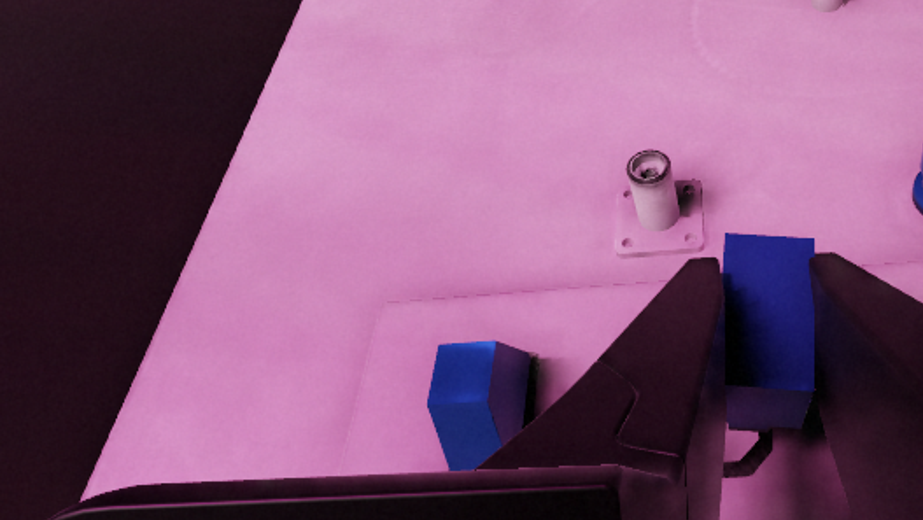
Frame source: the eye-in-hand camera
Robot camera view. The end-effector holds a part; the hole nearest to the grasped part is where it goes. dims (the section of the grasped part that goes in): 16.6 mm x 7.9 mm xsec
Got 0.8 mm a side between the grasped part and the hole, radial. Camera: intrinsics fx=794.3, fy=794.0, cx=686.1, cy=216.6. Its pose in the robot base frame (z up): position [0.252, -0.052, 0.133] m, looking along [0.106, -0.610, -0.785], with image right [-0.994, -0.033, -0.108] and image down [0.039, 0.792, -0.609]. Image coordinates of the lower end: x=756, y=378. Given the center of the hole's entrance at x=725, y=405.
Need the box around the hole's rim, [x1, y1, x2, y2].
[693, 353, 758, 462]
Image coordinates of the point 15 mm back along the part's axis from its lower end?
x=761, y=342
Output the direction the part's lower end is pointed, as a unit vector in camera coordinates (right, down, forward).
[0.02, 0.51, 0.86]
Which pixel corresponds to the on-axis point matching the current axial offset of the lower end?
x=723, y=395
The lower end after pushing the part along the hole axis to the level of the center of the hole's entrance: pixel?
x=757, y=389
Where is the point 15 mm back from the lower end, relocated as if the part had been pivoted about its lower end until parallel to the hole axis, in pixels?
x=752, y=330
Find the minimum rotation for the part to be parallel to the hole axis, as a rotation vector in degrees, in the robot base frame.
[7, 5, 0]
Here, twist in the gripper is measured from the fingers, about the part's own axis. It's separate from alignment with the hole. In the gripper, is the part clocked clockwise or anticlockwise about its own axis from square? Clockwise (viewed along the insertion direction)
Clockwise
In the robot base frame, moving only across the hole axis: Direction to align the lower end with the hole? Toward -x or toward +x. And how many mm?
5.0 mm +x
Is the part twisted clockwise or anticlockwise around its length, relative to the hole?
Clockwise
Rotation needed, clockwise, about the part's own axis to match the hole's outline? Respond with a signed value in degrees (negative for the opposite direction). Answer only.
-6
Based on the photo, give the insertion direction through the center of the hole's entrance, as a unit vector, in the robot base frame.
[0.00, 0.00, -1.00]
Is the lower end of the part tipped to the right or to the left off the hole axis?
Left
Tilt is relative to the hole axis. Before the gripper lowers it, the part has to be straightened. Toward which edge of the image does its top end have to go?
Left
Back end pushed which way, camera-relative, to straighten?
Away from the camera.
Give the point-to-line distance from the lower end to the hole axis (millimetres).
5.7
